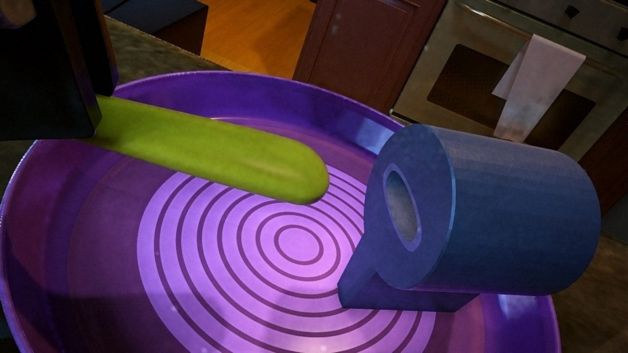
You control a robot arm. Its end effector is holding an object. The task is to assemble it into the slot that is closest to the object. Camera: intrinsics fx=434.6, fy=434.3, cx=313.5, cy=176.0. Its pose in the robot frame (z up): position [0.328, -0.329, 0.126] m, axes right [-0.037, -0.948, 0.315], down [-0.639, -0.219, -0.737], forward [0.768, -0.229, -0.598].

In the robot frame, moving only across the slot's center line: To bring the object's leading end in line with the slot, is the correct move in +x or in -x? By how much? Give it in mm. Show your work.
Move down in the image ≈ 4.4 mm, along [-0.64, -0.09, -0.76]
Move away from the camera ≈ -8.5 mm, along [0.75, 0.10, -0.65]
x: 4.4 × -0.64 + -8.5 × 0.75 = -9.2 mm
So: -x, 9.2 mm
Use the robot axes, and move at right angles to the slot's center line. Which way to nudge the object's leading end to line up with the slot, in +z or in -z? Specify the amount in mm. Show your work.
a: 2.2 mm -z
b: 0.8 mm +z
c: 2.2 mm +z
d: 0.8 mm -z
Move down in the image ≈ 4.4 mm, along [-0.64, -0.09, -0.76]
Move away from the camera ≈ -8.5 mm, along [0.75, 0.10, -0.65]
z: 4.4 × -0.76 + -8.5 × -0.65 = 2.2 mm
So: c
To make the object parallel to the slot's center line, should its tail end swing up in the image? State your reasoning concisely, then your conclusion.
Leading end at [327, 179]
50 mm back along its center line: [145, 130]
If it were straight, that would be at [141, 153]
The difference has a component of 23.2 px up in the image
At about 4.08 px/mm, that's 23.2 / 4.08 = 5.7 mm
Its tail end leans asin(5.7 / 50) = 7° that way, so its leading end points down in the image
So: no
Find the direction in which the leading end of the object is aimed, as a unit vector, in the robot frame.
[0.10, -0.99, -0.12]
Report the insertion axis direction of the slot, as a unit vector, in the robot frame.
[0.14, -0.99, 0.00]
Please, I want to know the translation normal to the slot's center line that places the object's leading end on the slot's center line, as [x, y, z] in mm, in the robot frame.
[-9.3, -1.3, 2.1]
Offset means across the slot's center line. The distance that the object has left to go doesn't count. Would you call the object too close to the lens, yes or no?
No
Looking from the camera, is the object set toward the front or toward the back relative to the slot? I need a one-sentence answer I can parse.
It is set toward the back.
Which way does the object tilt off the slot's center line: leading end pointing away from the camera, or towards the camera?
away
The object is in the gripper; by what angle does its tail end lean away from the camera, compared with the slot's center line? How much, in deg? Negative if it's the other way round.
-3
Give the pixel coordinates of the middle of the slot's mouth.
[400, 204]
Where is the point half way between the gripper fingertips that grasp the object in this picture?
[58, 107]
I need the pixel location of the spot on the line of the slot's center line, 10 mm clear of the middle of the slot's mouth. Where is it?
[368, 200]
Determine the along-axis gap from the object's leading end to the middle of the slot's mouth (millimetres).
19.5 mm
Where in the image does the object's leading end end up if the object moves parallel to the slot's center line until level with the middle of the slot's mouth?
[387, 187]
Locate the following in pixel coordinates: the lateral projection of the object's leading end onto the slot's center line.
[337, 196]
